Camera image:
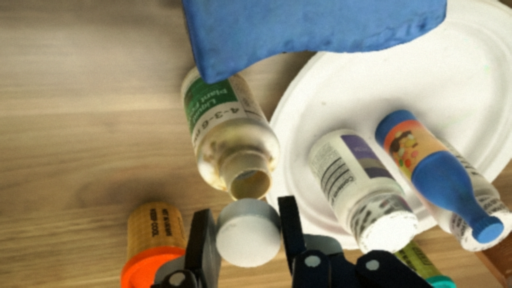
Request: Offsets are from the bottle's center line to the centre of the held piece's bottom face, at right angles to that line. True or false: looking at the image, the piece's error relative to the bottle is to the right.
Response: False
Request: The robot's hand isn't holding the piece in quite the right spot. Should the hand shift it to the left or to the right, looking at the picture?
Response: It should shift it to the right.
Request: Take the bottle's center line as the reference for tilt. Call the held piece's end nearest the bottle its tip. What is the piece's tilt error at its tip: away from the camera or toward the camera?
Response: The tip is off by 13.0° away from the camera.
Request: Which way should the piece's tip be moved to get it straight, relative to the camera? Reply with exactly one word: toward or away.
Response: toward
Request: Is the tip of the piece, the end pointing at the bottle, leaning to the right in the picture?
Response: Yes
